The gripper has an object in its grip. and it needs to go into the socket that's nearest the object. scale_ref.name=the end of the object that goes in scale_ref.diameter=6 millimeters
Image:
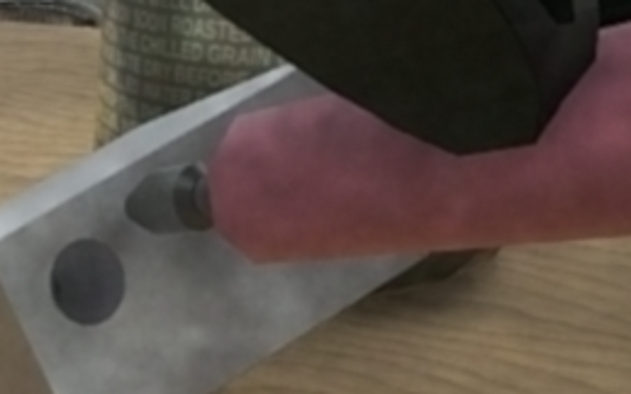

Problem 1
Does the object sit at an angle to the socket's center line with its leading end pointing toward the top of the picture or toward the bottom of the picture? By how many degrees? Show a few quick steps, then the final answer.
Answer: Leading end at (136, 206)
30 mm back along its center line: (380, 168)
If it were straight, that would be at (370, 132)
The difference has a component of 37.4 px toward the bottom of the picture
At about 13.83 px/mm, that's 37.4 / 13.83 = 2.7 mm
Its tail end leans asin(2.7 / 30) = 5° that way, so its leading end points toward the top of the picture
So: 5° up
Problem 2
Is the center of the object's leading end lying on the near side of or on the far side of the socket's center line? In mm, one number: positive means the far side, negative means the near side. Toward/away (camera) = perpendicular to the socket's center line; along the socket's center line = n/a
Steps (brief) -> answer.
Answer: Leading end at (136, 206), socket at (88, 282)
Gap along the axis ≈ 1.1 mm
Pushed straight in, it lands at (130, 208)
Its miss has a component of 58.0 px to the far side
Scale that way ≈ 9.14 px/mm
Offset = 58.0 / 9.14 = 6.3 mm
So: +6.3
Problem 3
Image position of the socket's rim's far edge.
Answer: (124, 271)
